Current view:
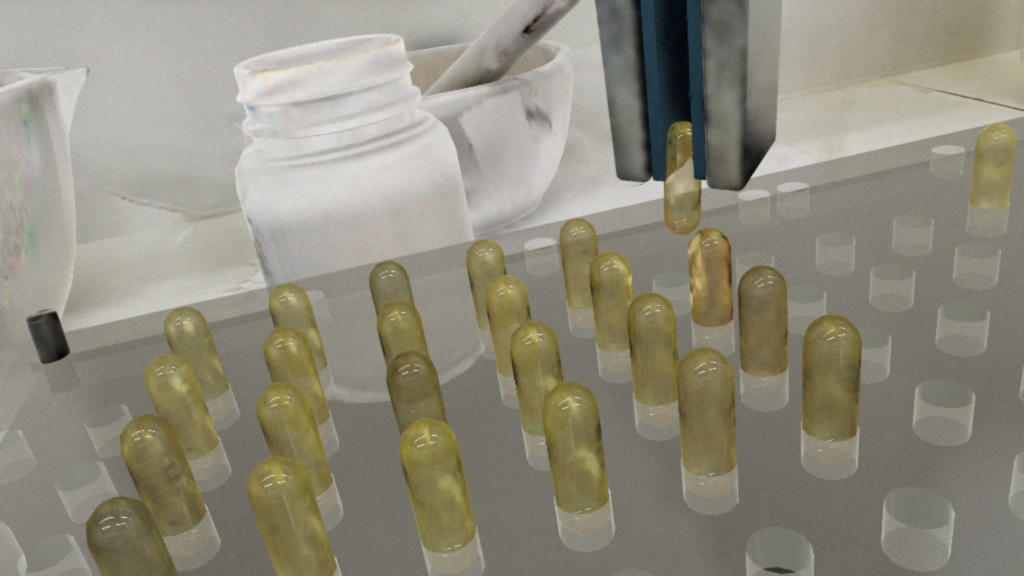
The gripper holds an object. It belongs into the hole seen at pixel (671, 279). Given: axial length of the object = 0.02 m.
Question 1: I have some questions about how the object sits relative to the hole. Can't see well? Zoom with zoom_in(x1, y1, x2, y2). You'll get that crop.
zoom_in(590, 50, 830, 290)
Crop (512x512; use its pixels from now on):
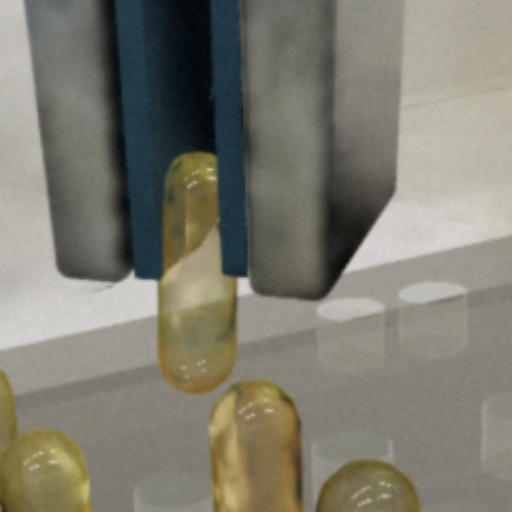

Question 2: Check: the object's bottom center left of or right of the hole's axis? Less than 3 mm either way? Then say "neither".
neither

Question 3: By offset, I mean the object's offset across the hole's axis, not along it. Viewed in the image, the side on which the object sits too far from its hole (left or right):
Right

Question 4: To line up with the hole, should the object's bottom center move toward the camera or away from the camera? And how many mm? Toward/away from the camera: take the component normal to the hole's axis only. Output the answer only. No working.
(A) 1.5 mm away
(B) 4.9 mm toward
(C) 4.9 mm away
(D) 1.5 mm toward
B

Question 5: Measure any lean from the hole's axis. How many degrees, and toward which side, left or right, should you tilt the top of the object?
4 degrees, left

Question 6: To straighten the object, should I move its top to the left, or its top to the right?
Top to the left
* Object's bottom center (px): [196, 391]
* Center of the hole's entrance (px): [174, 489]
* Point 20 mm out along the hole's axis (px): [157, 248]
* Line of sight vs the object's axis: 67 degrees
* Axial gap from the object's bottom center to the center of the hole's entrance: 6.2 mm
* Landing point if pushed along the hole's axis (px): [200, 461]
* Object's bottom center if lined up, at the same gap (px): [169, 418]
